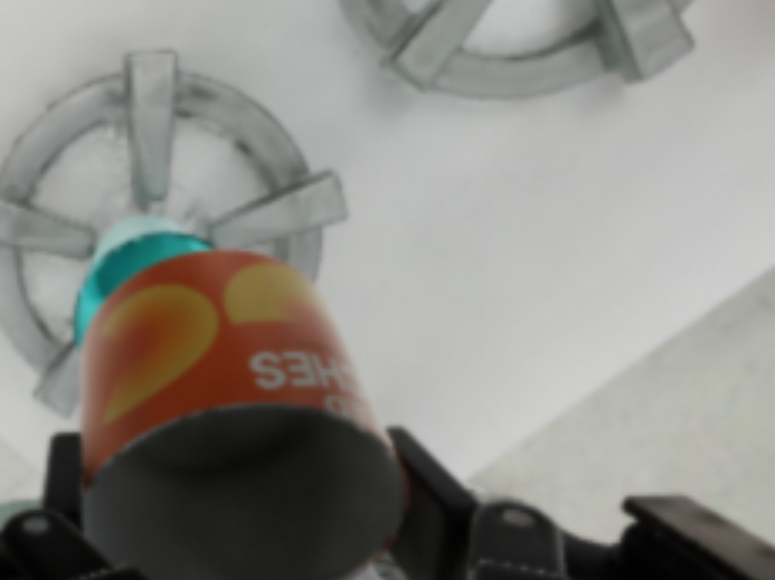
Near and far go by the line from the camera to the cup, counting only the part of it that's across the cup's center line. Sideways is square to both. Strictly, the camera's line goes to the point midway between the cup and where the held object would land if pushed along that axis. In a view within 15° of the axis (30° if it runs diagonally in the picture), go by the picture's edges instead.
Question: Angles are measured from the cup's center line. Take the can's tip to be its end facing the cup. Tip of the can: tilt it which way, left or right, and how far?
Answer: 6.5° to the left

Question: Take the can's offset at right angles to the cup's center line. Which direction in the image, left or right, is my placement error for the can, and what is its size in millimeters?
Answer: Right, 7.0 mm

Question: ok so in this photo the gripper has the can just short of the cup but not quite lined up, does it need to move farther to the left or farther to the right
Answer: farther to the left

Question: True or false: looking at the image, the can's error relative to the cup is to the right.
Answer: True

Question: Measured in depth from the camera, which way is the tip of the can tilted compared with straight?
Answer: Toward the camera

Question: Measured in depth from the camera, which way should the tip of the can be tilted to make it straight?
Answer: Away from the camera

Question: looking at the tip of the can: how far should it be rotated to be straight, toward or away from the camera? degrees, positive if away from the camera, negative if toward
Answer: +16.9°

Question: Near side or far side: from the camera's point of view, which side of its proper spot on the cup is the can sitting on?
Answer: Far side

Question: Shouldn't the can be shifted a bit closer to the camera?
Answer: Yes
